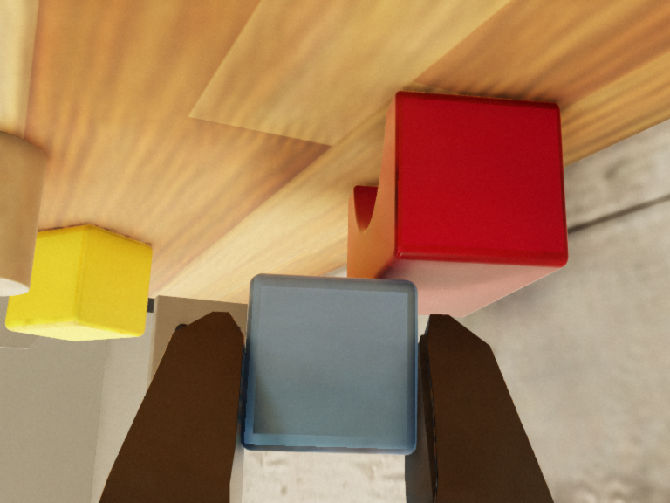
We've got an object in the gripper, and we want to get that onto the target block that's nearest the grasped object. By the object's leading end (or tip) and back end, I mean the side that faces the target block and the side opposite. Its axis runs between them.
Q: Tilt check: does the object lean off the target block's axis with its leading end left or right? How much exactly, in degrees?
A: 0°
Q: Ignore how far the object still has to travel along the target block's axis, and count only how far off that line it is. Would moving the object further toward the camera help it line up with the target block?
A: Yes
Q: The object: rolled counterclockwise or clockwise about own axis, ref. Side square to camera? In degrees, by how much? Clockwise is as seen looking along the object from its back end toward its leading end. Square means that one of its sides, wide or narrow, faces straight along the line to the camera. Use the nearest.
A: Clockwise, 3°
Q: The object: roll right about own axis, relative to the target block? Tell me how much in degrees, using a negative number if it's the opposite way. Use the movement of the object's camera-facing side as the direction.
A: -3
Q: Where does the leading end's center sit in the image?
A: (324, 306)
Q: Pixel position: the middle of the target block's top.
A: (437, 294)
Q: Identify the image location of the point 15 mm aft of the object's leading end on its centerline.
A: (322, 380)
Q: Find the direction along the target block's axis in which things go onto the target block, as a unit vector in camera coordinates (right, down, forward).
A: [0.02, -0.97, 0.25]
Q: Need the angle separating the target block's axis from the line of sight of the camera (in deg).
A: 79°
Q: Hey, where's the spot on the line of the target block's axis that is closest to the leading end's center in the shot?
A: (437, 306)
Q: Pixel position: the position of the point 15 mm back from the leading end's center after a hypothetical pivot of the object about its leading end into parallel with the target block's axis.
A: (322, 380)
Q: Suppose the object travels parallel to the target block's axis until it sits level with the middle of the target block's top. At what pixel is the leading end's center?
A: (324, 295)
